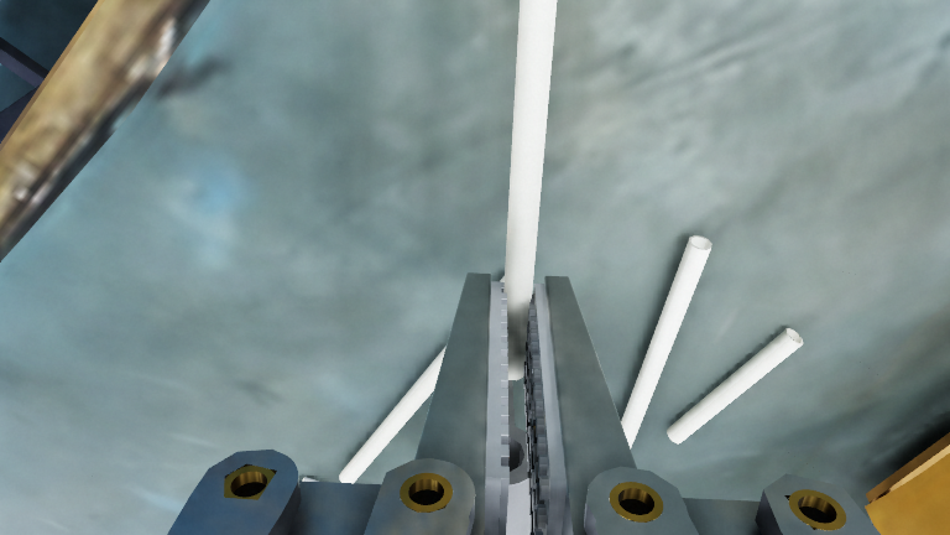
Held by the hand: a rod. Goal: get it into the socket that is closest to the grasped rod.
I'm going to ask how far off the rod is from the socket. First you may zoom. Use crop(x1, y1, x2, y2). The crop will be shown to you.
crop(370, 195, 710, 535)
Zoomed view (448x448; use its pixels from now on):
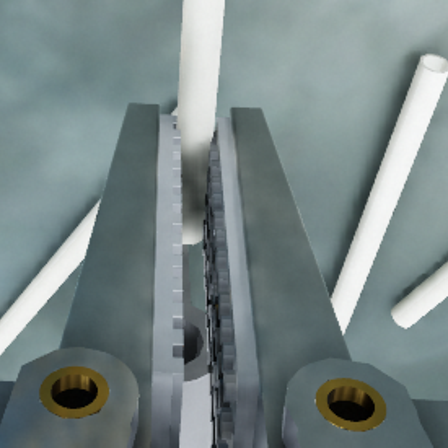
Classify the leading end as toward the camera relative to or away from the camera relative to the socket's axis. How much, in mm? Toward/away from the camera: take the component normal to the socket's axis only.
3.2 mm toward
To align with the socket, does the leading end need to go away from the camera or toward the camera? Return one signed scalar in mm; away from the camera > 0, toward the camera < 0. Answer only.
3.2
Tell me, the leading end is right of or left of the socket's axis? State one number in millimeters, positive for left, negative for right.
-0.4
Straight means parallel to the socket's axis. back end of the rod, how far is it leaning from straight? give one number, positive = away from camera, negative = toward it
+5°
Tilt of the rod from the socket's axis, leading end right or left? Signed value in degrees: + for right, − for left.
1
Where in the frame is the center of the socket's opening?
(176, 341)
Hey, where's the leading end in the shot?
(187, 232)
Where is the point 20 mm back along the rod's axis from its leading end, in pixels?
(195, 130)
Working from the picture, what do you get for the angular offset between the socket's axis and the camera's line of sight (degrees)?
35
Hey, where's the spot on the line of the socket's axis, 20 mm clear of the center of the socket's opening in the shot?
(182, 270)
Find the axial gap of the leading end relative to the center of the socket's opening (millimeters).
33.0
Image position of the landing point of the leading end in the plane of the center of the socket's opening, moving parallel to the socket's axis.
(177, 356)
